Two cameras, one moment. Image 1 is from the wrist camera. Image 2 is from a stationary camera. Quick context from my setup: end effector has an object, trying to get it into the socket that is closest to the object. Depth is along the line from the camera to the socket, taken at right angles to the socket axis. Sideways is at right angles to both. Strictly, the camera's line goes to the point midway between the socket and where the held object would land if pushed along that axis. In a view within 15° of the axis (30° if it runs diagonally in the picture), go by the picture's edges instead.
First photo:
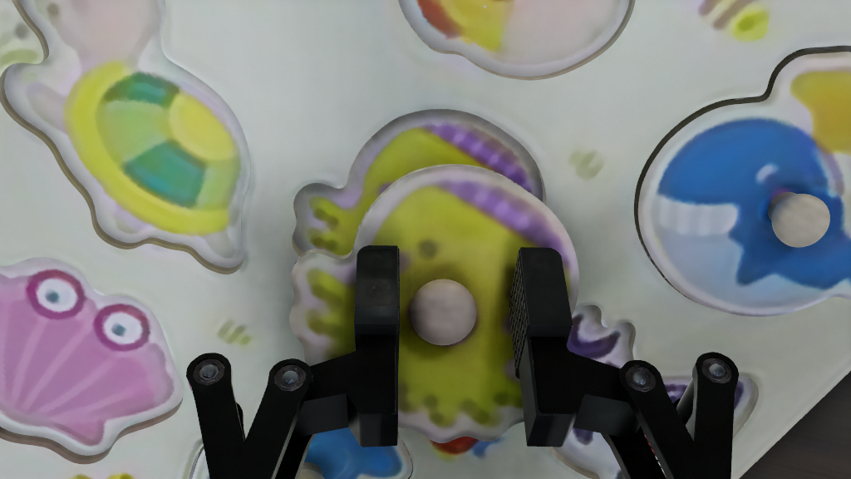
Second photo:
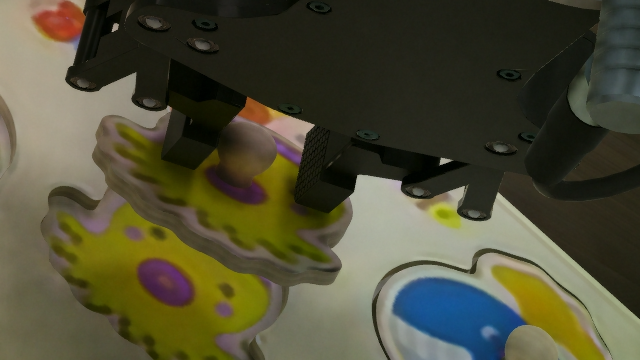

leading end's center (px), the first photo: [437, 310]
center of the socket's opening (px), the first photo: [424, 236]
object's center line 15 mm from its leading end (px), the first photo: [443, 333]
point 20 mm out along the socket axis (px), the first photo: [433, 274]
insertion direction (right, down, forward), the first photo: [-0.10, -0.42, 0.90]
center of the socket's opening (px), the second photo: [171, 268]
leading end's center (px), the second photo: [226, 196]
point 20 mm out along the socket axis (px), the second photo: [209, 211]
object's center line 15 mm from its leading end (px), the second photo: [253, 139]
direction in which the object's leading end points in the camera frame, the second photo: [-0.40, 0.79, 0.46]
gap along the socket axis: 29 mm
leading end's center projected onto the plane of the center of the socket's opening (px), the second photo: [170, 280]
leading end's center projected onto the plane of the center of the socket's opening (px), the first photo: [424, 249]
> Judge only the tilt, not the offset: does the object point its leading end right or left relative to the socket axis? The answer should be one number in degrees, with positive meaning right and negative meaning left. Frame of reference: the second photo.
7
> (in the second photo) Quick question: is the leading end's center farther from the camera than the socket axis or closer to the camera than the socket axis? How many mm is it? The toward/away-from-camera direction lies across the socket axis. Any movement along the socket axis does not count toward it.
closer, 3 mm
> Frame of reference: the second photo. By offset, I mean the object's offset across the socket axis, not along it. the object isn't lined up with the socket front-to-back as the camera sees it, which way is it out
forward, toward the camera
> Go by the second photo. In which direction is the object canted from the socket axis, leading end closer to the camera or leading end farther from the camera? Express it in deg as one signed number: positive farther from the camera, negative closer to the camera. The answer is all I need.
-11
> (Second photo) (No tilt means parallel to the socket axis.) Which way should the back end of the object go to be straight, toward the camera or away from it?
Toward the camera, by 11°.
